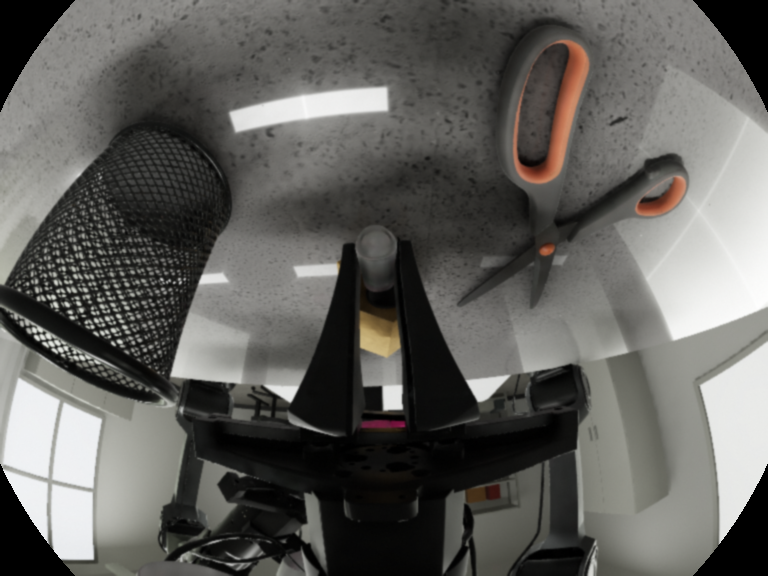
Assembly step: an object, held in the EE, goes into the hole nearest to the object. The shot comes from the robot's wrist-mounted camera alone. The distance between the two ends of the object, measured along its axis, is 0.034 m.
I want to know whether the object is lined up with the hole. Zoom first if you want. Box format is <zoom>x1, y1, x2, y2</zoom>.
<zoom>320, 200, 450, 330</zoom>
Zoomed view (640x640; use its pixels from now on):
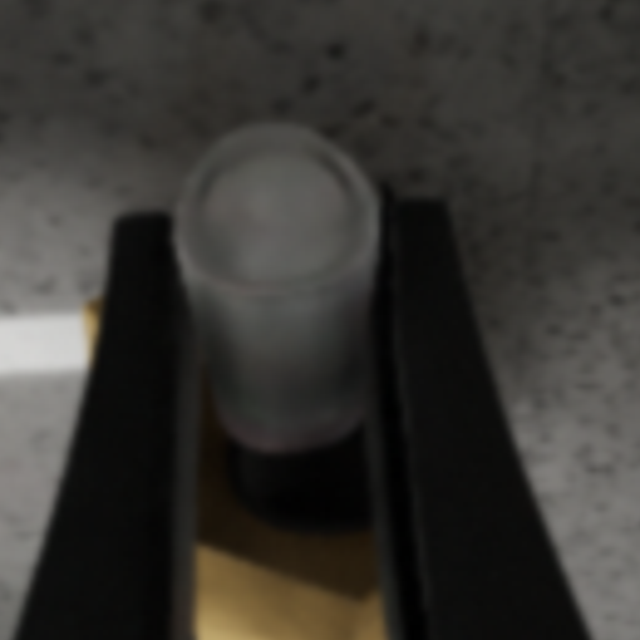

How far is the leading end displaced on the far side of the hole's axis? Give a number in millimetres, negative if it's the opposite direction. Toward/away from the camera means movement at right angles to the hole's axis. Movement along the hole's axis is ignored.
+2.1

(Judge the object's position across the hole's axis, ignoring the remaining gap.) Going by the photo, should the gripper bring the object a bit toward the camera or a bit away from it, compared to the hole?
A bit toward the camera, 2.1 mm.
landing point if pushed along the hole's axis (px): (287, 430)
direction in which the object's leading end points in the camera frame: [0.02, 0.36, 0.93]
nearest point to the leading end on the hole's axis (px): (333, 404)
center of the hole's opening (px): (328, 451)
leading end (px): (291, 383)

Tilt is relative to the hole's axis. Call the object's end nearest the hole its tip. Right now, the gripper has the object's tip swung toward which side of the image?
Right

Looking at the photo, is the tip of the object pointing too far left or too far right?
It's pointing too far right.

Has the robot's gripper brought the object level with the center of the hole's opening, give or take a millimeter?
no
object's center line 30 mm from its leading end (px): (276, 231)

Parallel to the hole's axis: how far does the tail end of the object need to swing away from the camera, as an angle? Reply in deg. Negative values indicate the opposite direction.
+15
